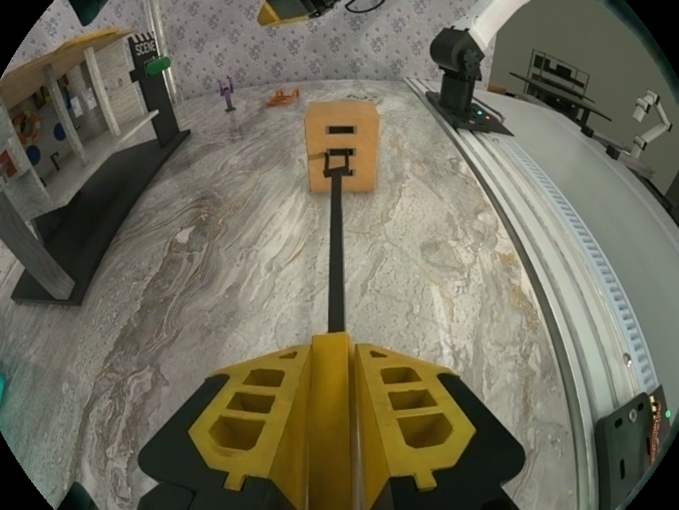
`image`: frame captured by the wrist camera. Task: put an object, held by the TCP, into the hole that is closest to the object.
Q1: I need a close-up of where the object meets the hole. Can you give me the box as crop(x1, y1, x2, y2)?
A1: crop(280, 110, 380, 210)
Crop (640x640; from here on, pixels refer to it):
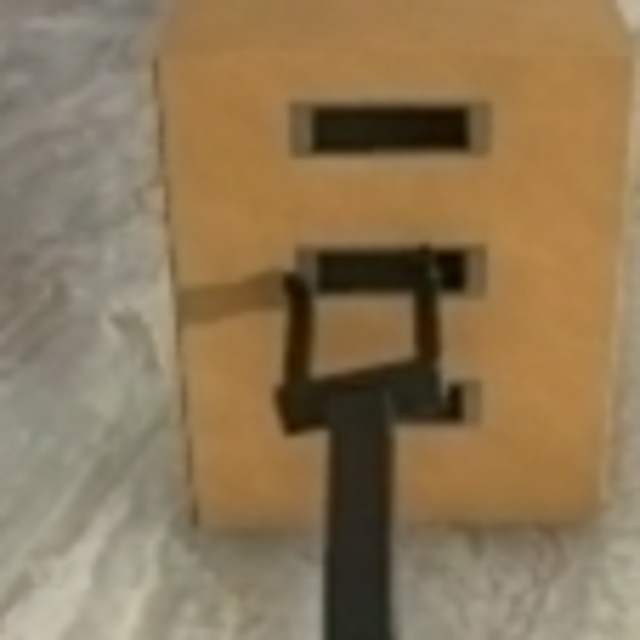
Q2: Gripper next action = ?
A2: Roll the object 12 degrees clockwise, as seen from its rear end. Shift the object 4.0 mm to the right. Then push it straight in.
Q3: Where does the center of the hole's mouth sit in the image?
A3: (390, 271)
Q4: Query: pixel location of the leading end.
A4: (360, 274)
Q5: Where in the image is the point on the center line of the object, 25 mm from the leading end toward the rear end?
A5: (360, 365)
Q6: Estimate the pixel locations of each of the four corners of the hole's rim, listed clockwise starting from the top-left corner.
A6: (312, 251), (468, 249), (467, 293), (314, 294)
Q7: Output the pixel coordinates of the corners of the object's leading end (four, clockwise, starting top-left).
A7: (283, 270), (429, 241), (438, 279), (293, 307)
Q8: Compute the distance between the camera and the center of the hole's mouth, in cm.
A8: 22.8 cm
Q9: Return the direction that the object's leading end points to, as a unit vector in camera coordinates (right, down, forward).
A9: [-0.01, -0.75, 0.66]
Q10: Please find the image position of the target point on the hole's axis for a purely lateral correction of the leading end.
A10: (391, 273)
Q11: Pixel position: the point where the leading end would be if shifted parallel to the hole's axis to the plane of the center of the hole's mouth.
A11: (360, 272)
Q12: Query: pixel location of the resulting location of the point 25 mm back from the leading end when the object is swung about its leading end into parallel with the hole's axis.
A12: (360, 367)
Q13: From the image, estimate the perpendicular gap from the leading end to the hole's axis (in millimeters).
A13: 4.0
